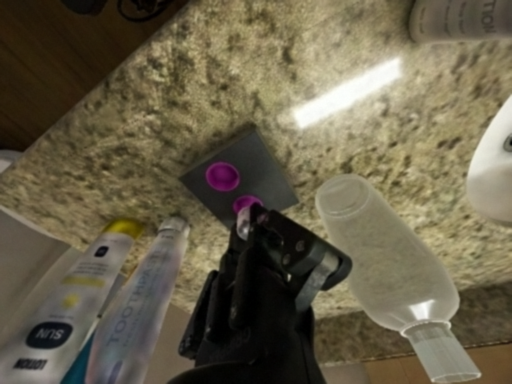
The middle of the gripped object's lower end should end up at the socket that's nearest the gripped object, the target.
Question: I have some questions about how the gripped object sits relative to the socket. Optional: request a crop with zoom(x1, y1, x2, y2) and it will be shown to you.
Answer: zoom(200, 150, 300, 250)
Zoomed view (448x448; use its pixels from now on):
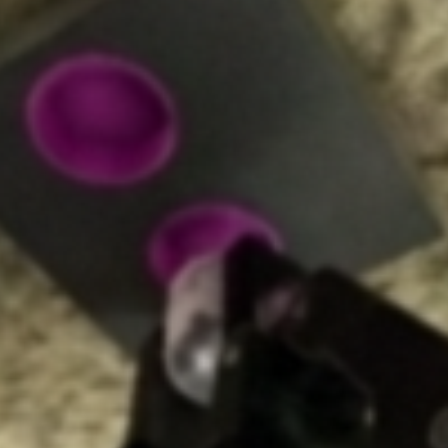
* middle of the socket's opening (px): [214, 258]
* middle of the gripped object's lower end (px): [229, 300]
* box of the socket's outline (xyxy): [153, 209, 275, 302]
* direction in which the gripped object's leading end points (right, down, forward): [-0.04, -0.50, 0.86]
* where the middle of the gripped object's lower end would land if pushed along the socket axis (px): [231, 255]

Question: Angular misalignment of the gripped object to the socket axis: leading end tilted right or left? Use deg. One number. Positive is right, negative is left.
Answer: -3

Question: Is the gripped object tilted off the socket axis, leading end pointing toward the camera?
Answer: no

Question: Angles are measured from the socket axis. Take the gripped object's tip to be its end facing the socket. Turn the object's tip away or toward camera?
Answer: toward
